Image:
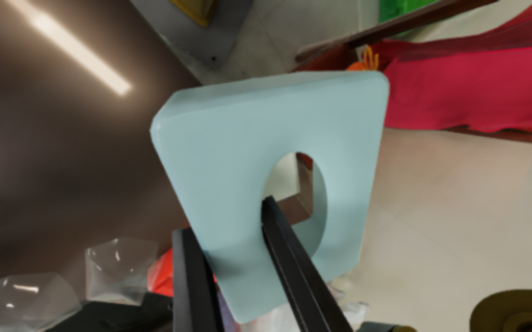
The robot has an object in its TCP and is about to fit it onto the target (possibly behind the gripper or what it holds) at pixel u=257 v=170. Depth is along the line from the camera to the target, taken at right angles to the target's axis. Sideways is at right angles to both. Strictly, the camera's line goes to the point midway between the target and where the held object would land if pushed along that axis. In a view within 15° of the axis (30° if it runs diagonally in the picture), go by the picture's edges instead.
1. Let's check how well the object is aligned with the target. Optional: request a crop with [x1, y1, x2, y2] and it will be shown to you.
[120, 40, 410, 330]
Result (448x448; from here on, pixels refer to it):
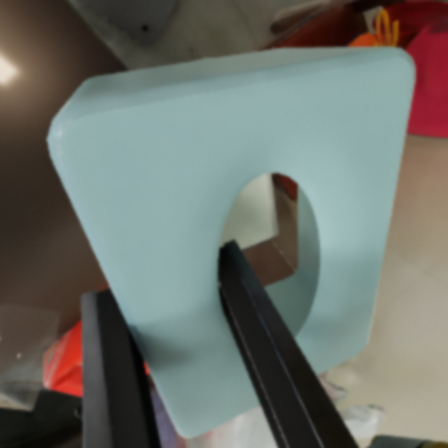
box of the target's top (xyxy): [114, 107, 279, 280]
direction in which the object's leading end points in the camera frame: [-0.34, -0.39, 0.86]
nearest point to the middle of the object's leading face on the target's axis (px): (222, 214)
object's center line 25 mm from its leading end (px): (235, 228)
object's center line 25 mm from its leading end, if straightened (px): (235, 229)
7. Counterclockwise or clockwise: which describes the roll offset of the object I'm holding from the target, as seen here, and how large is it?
Clockwise, 4°.
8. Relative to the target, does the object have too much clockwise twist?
Yes.
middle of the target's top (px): (212, 201)
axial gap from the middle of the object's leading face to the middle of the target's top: 19 mm
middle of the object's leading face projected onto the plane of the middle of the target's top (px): (211, 195)
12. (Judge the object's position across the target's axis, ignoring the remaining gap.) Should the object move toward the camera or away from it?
away
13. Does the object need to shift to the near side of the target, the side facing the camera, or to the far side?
far
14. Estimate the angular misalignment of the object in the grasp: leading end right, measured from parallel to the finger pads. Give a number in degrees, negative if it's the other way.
2
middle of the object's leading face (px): (220, 207)
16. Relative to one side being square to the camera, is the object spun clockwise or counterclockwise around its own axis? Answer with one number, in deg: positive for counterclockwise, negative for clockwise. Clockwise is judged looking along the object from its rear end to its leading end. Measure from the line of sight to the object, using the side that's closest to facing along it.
-23
